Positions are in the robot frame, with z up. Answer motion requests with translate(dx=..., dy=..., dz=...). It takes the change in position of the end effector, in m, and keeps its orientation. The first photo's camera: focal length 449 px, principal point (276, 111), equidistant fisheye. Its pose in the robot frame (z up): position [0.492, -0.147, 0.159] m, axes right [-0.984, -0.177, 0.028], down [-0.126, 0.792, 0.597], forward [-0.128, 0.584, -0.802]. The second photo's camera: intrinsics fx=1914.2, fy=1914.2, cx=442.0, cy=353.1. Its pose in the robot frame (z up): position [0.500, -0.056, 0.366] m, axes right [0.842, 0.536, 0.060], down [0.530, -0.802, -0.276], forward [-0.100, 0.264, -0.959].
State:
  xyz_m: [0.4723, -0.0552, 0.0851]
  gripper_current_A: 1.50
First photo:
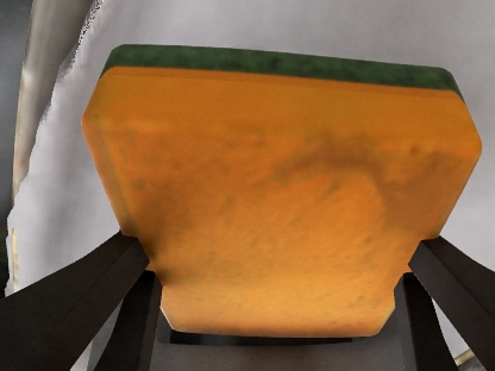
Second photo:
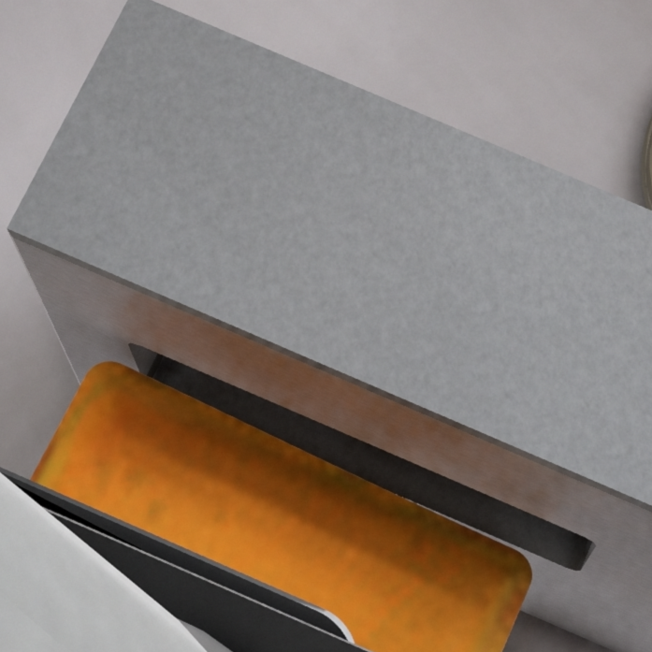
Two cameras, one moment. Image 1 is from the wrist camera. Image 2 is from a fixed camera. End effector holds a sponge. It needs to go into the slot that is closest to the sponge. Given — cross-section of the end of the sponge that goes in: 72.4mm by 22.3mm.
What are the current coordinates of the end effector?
[0.4723, -0.0552, 0.0851]
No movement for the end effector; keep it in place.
translate(dx=0.0000, dy=0.0000, dz=0.0000)
